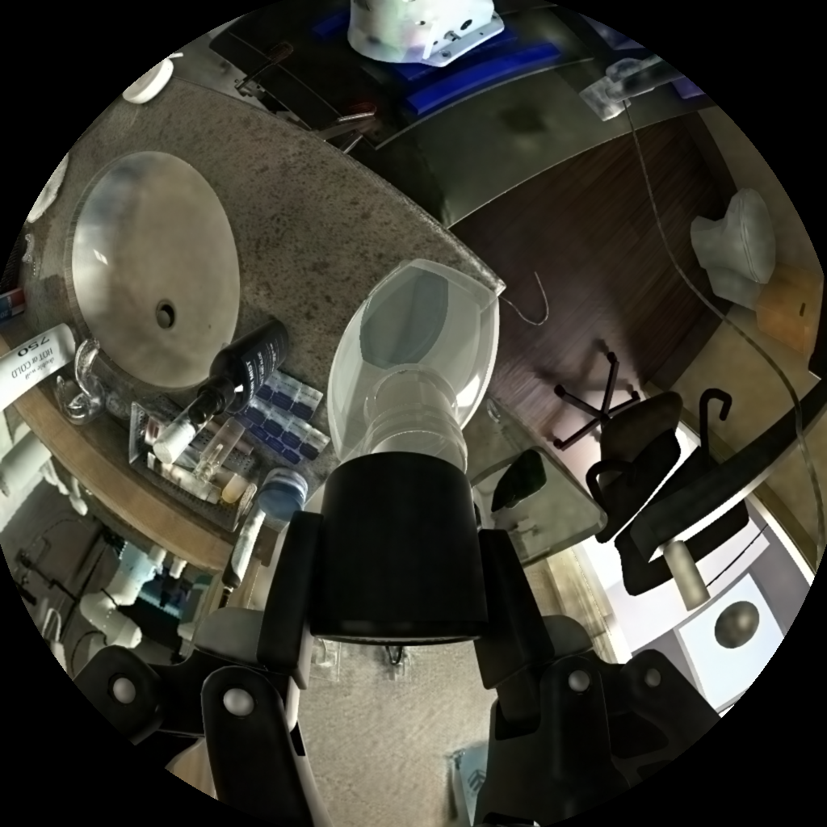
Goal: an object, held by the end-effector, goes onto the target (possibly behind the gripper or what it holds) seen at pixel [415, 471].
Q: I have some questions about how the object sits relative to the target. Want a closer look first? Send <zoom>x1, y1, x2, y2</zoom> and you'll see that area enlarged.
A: <zoom>260, 310, 620, 670</zoom>
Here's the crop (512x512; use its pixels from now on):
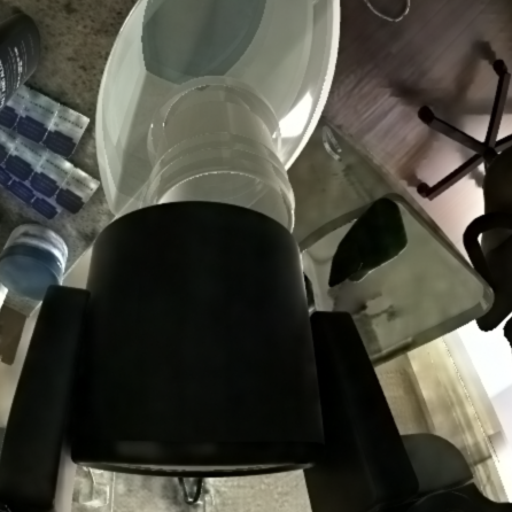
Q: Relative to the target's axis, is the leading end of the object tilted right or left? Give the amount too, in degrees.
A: Right, 2 degrees
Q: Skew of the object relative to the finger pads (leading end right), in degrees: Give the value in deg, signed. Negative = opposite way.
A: 0
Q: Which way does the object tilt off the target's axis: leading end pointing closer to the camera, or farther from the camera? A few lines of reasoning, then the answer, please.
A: If it were straight, the object would be seen about 46° from end-on
It's seen about 59° from end-on
Its back end leans 59 - 46 = 13° farther from the camera, so its leading end points closer to the camera
Answer: Closer
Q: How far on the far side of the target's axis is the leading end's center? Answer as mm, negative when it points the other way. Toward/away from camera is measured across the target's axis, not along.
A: -3.2
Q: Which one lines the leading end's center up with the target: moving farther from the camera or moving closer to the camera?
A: Farther
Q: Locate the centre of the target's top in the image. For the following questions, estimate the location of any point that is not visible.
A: (221, 229)
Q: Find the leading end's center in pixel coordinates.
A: (195, 264)
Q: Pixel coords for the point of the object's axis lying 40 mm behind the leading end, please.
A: (195, 468)
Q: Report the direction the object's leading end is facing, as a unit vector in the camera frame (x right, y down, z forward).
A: [-0.02, -0.68, 0.73]
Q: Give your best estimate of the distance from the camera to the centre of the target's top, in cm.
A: 9.8 cm
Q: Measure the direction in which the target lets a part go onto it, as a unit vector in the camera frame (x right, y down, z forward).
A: [-0.05, -0.51, 0.86]
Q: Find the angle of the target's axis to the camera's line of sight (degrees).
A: 42 degrees
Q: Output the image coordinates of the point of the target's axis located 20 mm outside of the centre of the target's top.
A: (227, 297)
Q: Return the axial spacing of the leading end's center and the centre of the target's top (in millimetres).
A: 13.5 mm
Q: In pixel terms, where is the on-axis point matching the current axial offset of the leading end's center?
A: (225, 273)
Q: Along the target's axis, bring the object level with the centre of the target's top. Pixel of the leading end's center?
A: (195, 220)
